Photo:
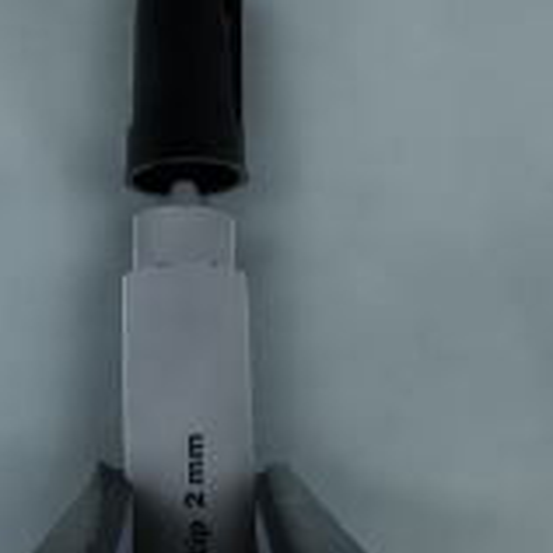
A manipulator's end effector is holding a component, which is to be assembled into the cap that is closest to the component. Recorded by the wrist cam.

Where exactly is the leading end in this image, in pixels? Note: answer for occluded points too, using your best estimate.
(183, 180)
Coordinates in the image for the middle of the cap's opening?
(186, 179)
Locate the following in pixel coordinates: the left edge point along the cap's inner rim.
(132, 181)
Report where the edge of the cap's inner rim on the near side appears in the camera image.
(185, 161)
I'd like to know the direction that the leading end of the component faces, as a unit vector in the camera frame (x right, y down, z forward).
[-0.02, -0.96, 0.29]
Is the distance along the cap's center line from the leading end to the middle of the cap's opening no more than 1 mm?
Yes
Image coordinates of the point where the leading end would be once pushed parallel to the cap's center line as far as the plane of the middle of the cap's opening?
(183, 175)
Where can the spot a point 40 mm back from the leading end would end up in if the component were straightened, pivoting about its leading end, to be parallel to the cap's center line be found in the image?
(193, 497)
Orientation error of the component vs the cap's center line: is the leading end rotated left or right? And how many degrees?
0 deg
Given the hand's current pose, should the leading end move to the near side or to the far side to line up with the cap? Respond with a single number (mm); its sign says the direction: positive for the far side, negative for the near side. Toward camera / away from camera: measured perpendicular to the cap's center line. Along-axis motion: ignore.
2
